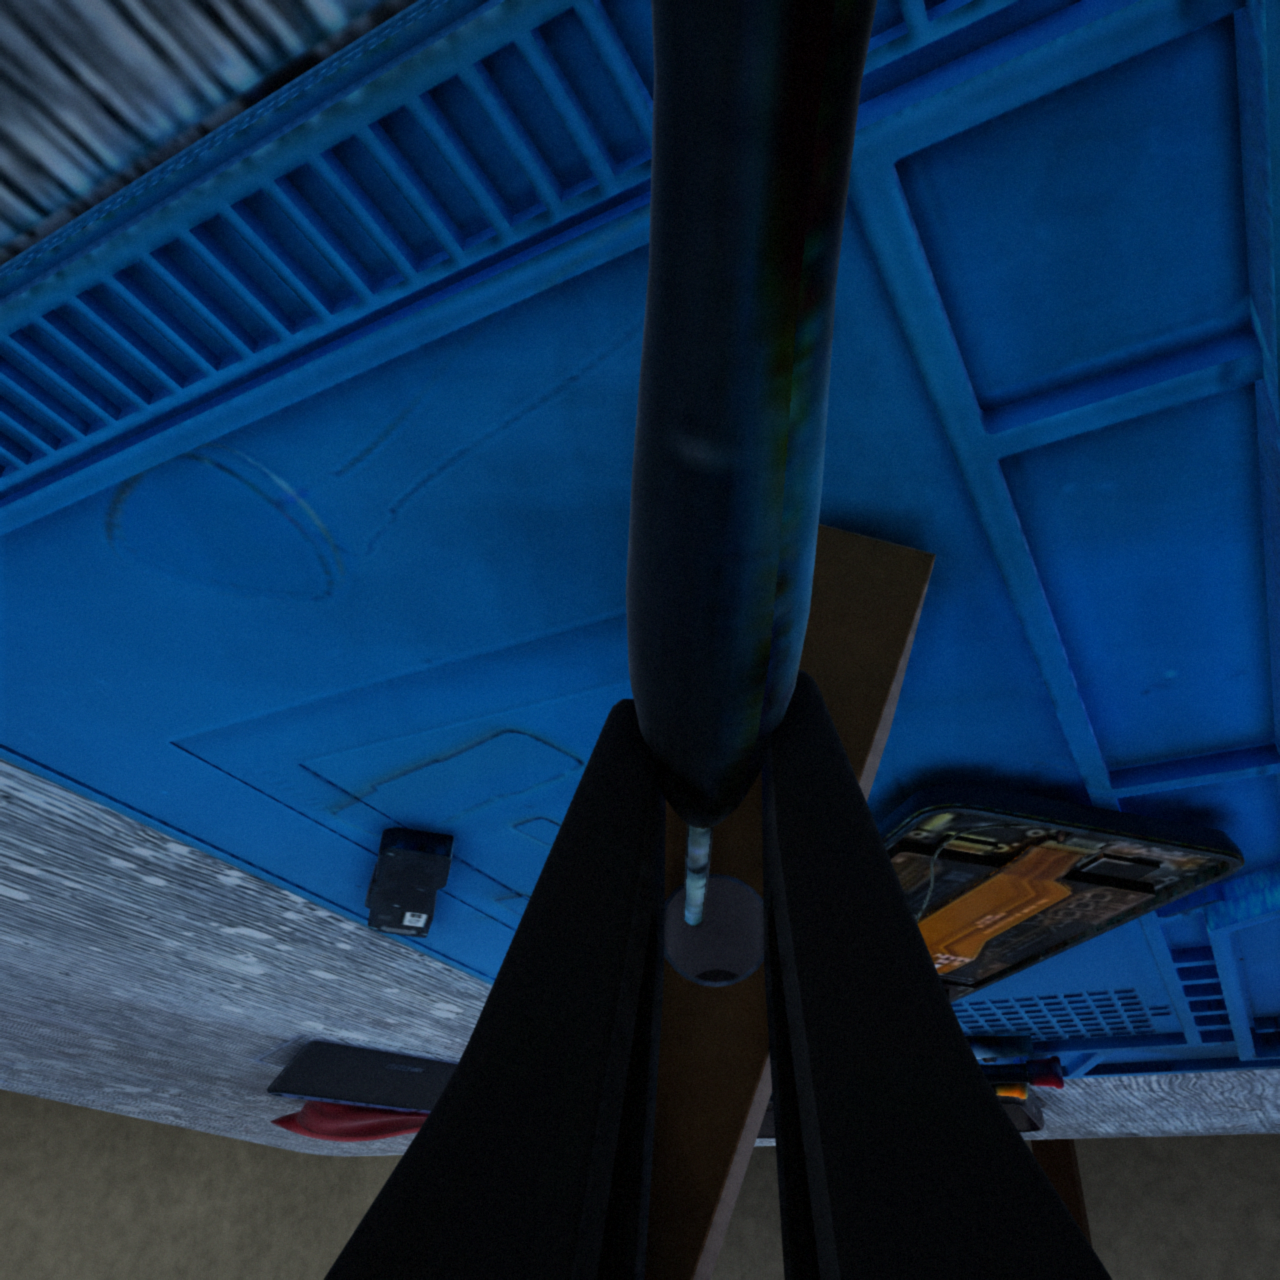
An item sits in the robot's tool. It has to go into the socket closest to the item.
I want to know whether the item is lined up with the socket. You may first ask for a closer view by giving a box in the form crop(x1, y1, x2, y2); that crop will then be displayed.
crop(580, 810, 850, 1080)
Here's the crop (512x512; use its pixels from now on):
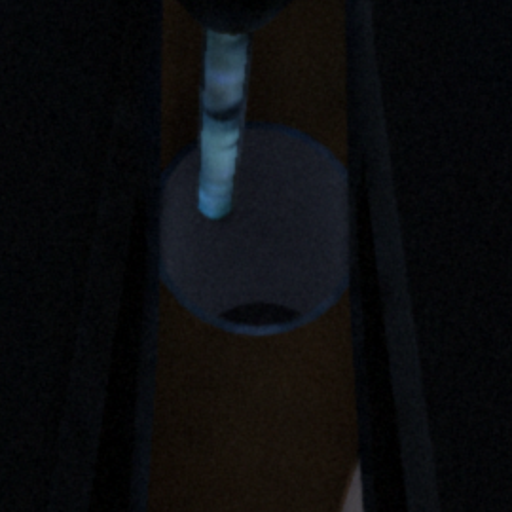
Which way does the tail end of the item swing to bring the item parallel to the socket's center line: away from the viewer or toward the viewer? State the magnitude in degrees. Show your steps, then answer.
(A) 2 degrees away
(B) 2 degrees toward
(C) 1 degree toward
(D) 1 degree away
Leading end at (214, 213)
20 mm back along its center line: (223, 95)
If it were straight, that would be at (202, 84)
The difference has a component of 11.2 px toward the viewer
At about 18.27 px/mm, that's 11.2 / 18.27 = 0.6 mm
Its tail end leans asin(0.6 / 20) = 2° that way, so its leading end points away from the viewer
Final answer: A
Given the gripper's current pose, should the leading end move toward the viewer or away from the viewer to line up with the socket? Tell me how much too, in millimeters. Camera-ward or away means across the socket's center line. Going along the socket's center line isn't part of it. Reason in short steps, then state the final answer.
Leading end at (214, 213), socket at (255, 224)
Gap along the axis ≈ 0.9 mm
Pushed straight in, it lands at (214, 218)
Its miss has a component of 8.7 px away from the viewer
Scale that way ≈ 16.22 px/mm
Offset = 8.7 / 16.22 = 0.5 mm
Final answer: Toward, 0.5 mm
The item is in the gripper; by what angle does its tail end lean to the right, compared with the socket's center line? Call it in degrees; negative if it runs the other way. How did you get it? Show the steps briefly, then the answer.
Leading end at (214, 213)
20 mm back along its center line: (223, 95)
If it were straight, that would be at (202, 84)
The difference has a component of 20.8 px to the right
At about 19.31 px/mm, that's 20.8 / 19.31 = 1.1 mm
Its tail end leans asin(1.1 / 20) = 3° that way, so its leading end points to the left
Final answer: 3
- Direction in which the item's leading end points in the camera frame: [0.02, 0.54, 0.84]
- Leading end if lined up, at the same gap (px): (255, 219)
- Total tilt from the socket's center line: 4 degrees
